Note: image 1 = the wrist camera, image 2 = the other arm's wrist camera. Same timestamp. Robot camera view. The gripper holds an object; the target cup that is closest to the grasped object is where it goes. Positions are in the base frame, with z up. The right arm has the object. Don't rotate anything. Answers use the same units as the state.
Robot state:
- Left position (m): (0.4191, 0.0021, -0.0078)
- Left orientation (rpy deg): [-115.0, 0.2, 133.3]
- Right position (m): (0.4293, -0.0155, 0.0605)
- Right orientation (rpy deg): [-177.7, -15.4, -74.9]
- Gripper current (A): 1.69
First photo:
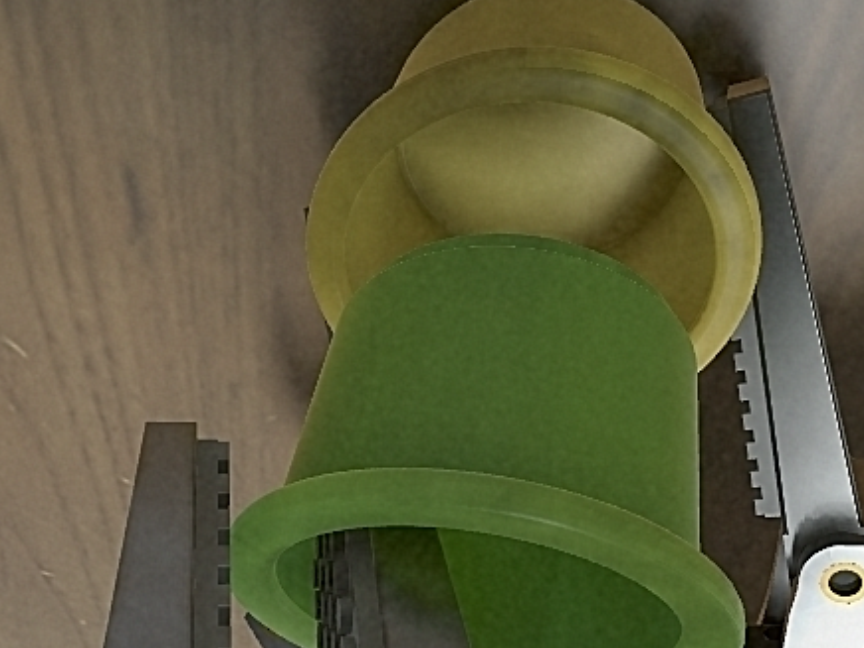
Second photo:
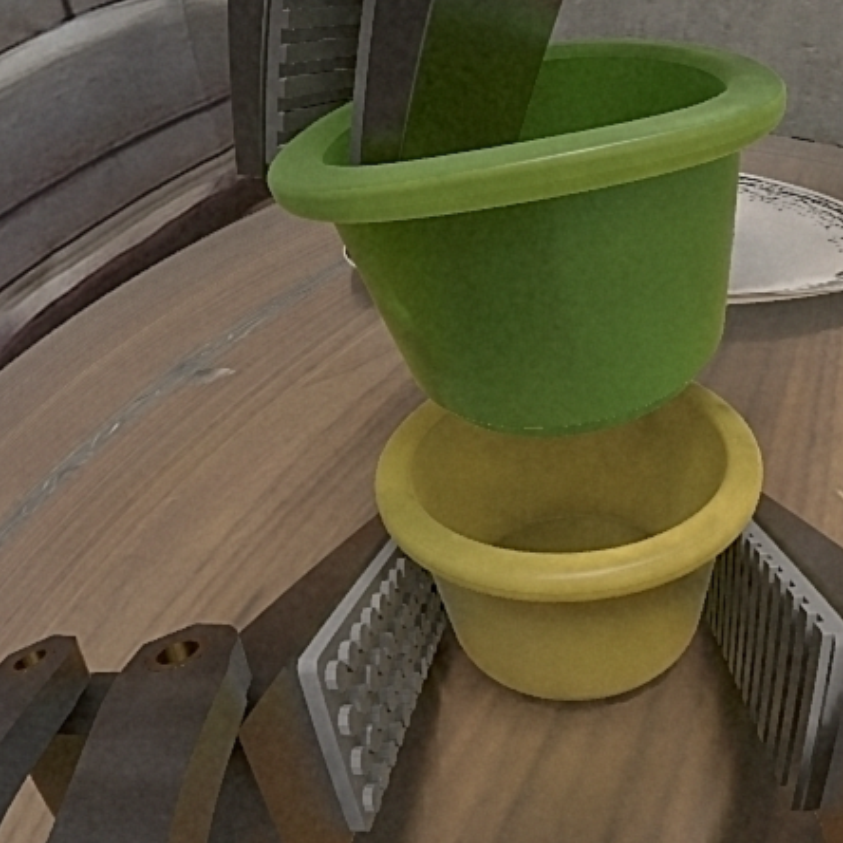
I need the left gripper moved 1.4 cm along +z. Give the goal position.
(0.4191, 0.0021, 0.0062)

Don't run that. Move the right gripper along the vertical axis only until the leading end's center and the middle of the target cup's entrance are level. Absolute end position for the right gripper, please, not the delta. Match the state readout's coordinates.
(0.4293, -0.0155, 0.0458)
